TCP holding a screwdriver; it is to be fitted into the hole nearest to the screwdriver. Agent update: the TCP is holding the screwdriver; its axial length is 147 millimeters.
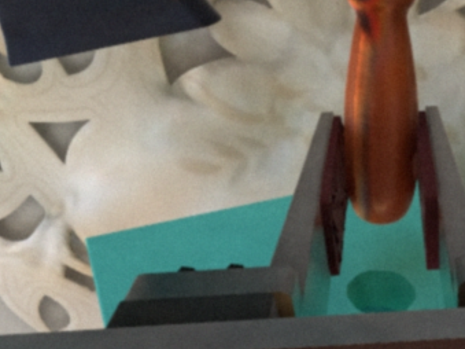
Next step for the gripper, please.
Tilt the screwdriver's tail end 5° to the right and 6° toward the viewer, pivoting on its leading end. Move the screwdriver 2.1 mm to the right and 2.5 mm away from the viewer. Then push it straight in.
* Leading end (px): (381, 218)
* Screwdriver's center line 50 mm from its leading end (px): (381, 39)
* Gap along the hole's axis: 28.9 mm
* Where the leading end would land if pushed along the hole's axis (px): (374, 296)
